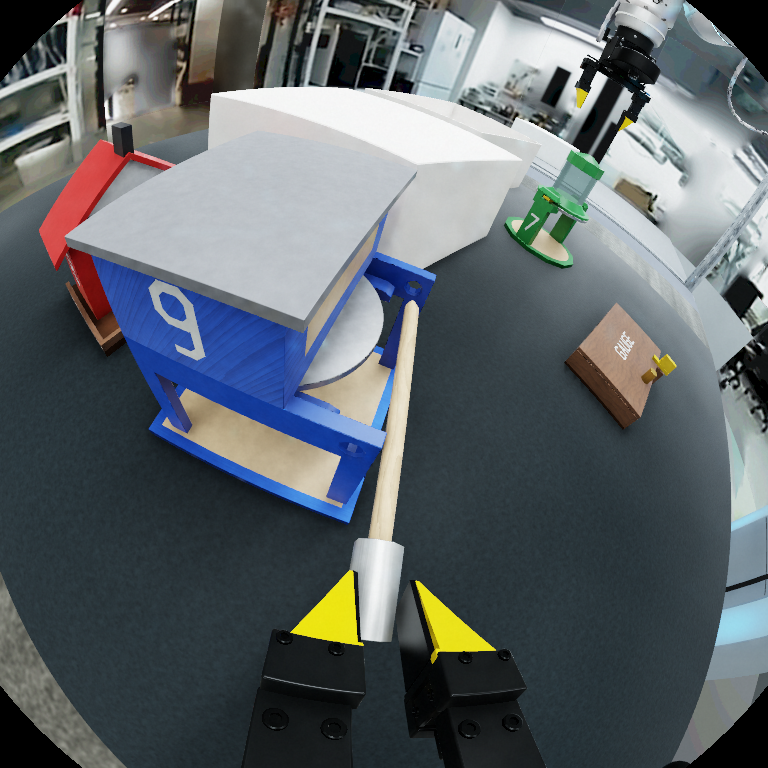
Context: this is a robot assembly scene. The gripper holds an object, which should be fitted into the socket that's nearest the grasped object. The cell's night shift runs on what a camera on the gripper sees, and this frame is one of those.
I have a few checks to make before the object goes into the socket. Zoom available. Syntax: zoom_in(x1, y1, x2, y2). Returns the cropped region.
zoom_in(370, 260, 470, 360)
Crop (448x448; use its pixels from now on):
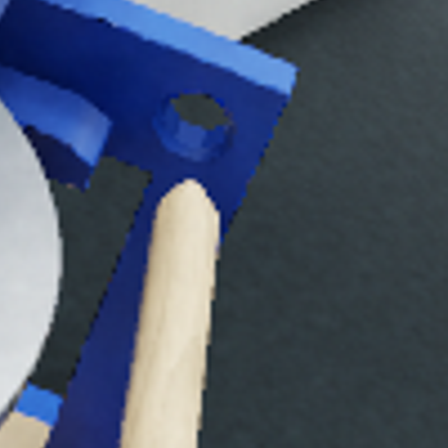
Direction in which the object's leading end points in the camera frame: [0.14, -0.77, 0.62]

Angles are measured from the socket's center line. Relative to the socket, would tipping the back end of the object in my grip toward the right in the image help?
No

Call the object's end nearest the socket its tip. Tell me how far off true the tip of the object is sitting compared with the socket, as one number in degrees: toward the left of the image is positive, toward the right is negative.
8°

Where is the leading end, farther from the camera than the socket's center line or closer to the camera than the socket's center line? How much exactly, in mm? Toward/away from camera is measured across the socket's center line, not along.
3 mm closer

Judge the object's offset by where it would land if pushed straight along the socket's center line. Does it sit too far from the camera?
No.
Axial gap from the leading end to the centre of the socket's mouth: 19 mm
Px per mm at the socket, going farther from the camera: 5.4
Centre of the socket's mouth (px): (195, 125)
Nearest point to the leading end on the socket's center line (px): (165, 202)
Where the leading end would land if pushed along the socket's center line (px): (218, 113)
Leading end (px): (190, 190)
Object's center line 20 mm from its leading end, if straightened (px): (155, 284)
